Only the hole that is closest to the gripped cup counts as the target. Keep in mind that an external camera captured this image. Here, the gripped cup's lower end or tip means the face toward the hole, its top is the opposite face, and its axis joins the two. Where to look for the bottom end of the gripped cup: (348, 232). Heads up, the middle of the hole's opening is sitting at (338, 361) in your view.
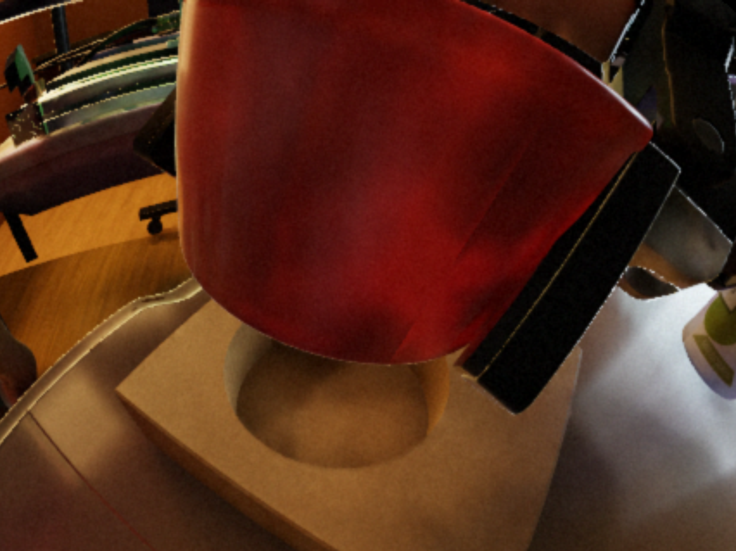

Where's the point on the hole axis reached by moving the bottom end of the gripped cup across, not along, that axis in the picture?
(355, 221)
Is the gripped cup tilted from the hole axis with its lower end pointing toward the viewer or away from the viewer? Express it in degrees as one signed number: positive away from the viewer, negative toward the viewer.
3
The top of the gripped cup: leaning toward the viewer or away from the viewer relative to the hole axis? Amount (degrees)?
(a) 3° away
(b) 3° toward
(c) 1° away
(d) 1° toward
b
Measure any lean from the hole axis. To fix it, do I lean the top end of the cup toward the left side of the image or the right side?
Left side
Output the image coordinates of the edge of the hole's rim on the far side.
(346, 286)
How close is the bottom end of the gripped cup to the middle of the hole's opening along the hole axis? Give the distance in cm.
3.6 cm
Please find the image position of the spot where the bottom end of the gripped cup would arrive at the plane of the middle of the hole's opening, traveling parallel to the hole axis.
(333, 372)
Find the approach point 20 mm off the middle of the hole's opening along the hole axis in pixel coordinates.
(346, 295)
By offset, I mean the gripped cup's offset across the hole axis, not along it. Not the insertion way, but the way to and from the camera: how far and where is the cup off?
4 mm too close to the camera
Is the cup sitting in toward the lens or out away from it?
in
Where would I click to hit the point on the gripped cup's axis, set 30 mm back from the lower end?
(419, 45)
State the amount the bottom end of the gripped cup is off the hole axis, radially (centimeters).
0.4 cm
